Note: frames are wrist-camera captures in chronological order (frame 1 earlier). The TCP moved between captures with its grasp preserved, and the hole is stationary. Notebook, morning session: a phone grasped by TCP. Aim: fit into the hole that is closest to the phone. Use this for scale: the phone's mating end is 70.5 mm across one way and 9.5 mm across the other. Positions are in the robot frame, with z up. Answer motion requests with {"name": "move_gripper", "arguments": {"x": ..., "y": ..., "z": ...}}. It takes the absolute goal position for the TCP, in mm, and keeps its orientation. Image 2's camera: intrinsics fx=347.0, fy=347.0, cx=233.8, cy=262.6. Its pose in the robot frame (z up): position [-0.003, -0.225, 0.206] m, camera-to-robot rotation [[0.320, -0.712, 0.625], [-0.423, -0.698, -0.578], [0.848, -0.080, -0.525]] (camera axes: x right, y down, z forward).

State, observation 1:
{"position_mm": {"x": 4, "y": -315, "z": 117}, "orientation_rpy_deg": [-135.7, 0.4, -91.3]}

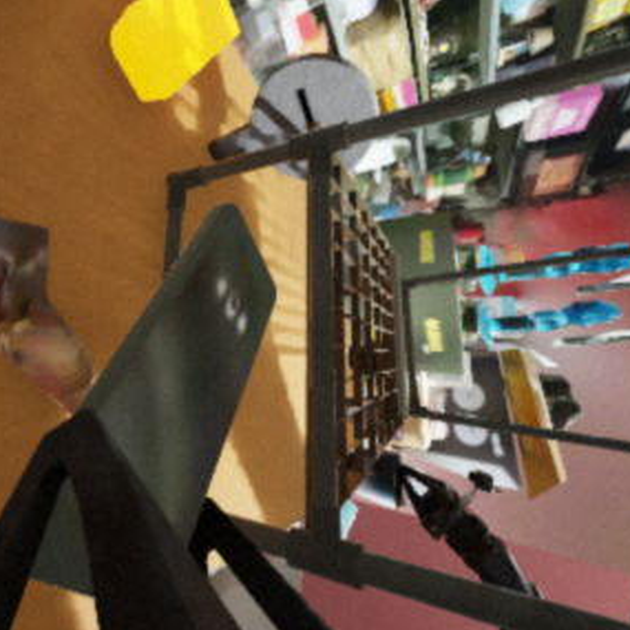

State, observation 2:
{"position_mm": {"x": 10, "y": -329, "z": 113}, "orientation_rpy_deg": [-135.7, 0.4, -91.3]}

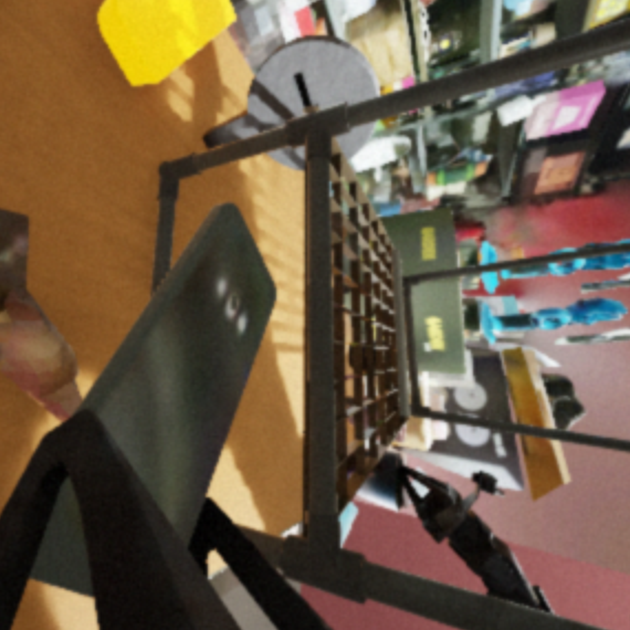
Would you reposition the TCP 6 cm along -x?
{"name": "move_gripper", "arguments": {"x": -50, "y": -329, "z": 113}}

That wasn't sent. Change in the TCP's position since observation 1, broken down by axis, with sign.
{"x": 6, "y": -14, "z": -4}

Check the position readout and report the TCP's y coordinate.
-329 mm
